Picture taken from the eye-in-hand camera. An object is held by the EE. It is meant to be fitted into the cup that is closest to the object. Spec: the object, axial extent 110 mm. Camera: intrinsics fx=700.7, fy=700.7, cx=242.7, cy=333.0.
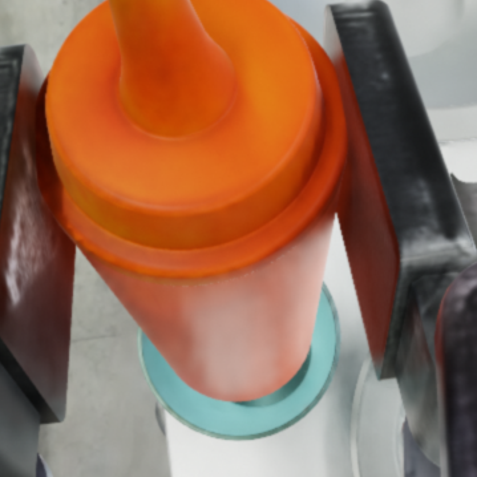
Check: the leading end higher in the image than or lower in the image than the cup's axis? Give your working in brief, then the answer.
Leading end at [236, 327], cup at [237, 337]
Gap along the axis ≈ 4.3 mm
Pushed straight in, it lands at [238, 328]
Its miss has a component of 8.7 px up in the image
Scale that way ≈ 4.33 px/mm
Offset = 8.7 / 4.33 = 2.0 mm
Answer: higher
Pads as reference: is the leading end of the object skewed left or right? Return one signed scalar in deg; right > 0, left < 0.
1
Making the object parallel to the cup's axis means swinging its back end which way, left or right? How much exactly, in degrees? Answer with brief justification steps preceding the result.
Leading end at [236, 327]
50 mm back along its center line: [216, 243]
If it were straight, that would be at [209, 302]
The difference has a component of 6.5 px right
At about 6.43 px/mm, that's 6.5 / 6.43 = 1.0 mm
Its back end leans asin(1.0 / 50) = 1° that way, so its leading end points left
Answer: 1° left
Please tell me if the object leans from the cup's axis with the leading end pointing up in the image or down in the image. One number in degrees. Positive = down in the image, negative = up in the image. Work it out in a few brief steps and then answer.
Leading end at [236, 327]
50 mm back along its center line: [216, 243]
If it were straight, that would be at [209, 302]
The difference has a component of 59.3 px up in the image
At about 6.42 px/mm, that's 59.3 / 6.42 = 9.2 mm
Its back end leans asin(9.2 / 50) = 11° that way, so its leading end points down in the image
Answer: 11
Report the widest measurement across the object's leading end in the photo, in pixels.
152
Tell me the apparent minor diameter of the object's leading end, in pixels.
145
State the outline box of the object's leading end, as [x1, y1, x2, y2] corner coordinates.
[161, 256, 312, 402]
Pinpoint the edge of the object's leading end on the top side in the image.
[237, 256]
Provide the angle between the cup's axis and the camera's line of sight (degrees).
6
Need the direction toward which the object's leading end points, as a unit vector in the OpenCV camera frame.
[0.05, 0.25, 0.97]
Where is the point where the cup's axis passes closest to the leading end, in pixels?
[236, 336]
